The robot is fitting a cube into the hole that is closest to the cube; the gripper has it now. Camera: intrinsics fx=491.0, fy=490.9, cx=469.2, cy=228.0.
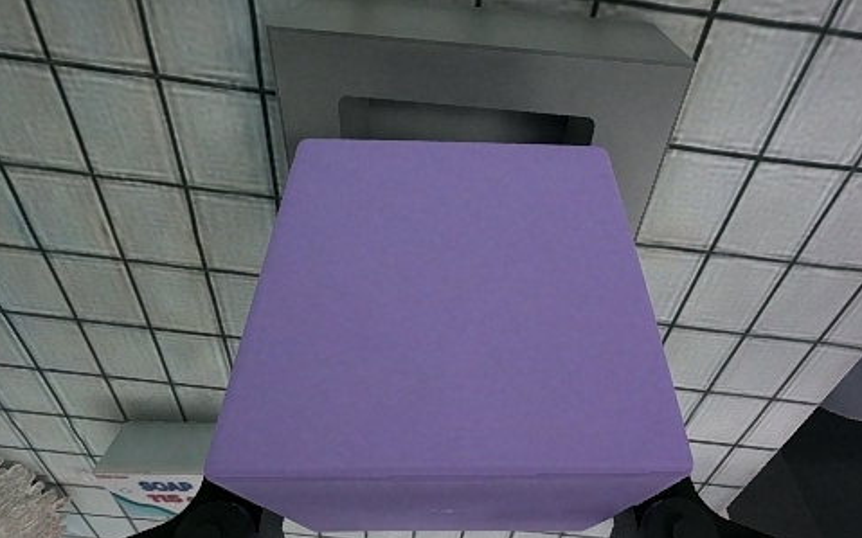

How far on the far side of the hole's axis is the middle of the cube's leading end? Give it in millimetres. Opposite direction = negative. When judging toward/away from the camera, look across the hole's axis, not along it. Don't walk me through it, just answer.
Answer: -5.8

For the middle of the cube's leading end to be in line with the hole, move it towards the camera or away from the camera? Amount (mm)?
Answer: 5.8 mm away

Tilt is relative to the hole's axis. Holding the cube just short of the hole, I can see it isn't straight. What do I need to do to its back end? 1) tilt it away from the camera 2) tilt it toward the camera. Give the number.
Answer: 2

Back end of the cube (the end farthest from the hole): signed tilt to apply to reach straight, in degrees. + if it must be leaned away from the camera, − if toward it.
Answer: -16°

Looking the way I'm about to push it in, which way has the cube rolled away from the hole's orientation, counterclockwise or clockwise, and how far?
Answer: Counterclockwise, 2°.

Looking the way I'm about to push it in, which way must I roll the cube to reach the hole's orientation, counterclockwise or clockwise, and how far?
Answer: Clockwise, 2°.

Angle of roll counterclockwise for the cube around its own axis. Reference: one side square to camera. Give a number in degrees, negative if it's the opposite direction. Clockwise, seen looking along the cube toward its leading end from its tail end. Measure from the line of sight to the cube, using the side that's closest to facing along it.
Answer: -1

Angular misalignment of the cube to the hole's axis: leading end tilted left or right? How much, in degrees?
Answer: 4° left

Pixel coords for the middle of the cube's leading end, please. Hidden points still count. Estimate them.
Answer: (454, 232)

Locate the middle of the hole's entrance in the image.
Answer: (459, 212)

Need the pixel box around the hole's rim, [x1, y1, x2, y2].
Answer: [337, 94, 598, 302]

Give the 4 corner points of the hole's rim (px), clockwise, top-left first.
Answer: (337, 94), (598, 117), (553, 302), (353, 286)

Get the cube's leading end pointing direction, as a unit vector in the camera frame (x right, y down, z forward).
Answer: [-0.01, -0.79, 0.61]

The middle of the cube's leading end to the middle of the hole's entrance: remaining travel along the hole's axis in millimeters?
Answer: 18.2 mm

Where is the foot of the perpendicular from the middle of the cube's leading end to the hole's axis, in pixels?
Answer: (456, 248)

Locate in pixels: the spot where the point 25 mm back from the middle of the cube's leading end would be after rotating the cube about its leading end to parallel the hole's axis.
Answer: (448, 294)

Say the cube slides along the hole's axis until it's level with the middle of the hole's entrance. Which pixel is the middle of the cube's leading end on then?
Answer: (458, 197)
